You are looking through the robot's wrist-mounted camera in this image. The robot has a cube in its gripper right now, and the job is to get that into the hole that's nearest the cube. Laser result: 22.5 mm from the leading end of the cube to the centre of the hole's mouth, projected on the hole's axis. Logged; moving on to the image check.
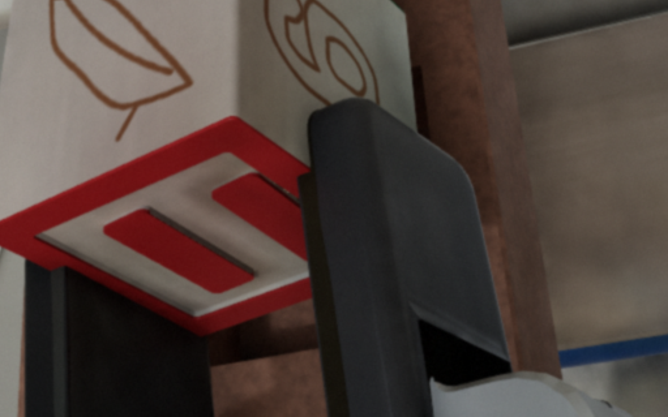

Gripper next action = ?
Swing the cube's rear end 15° right and 6° down in the image, pivoting on its leading end. Turn it 2° clockwise, as seen from its rear end. Shift the cube 8.6 mm left and 4.6 mm up in the image. Then guide it straight in.
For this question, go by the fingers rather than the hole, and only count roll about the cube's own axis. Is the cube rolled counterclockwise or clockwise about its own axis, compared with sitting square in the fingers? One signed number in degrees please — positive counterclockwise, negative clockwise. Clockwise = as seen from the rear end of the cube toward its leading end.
-2
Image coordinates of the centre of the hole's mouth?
(304, 215)
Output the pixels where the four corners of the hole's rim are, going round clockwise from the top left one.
(180, 123), (421, 64), (452, 325), (183, 371)
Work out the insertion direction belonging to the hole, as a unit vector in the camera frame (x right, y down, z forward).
[0.37, 0.41, 0.83]
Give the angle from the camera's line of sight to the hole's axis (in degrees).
30
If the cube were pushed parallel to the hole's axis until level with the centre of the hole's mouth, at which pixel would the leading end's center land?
(369, 241)
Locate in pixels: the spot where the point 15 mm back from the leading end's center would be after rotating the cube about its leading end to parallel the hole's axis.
(243, 119)
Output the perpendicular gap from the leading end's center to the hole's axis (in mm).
9.7
